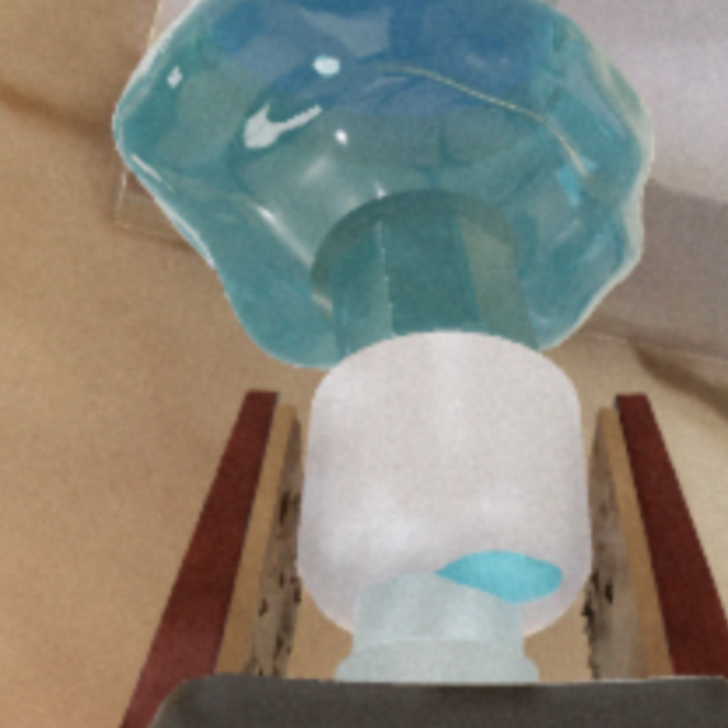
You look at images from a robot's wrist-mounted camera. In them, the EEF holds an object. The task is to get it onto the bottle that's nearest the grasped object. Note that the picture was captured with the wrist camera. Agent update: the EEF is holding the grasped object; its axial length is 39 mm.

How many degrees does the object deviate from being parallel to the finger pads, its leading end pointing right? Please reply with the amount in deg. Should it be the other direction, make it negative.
0
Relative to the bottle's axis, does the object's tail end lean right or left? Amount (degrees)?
left, 8°
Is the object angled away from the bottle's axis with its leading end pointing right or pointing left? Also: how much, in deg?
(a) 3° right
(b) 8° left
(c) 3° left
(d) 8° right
d
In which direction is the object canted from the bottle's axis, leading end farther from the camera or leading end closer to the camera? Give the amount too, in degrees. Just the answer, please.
closer, 3°
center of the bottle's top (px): [440, 398]
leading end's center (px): [445, 420]
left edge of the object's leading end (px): [313, 428]
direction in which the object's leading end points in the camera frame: [0.06, -0.59, 0.81]
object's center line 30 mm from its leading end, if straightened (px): [481, 646]
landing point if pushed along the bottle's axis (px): [441, 395]
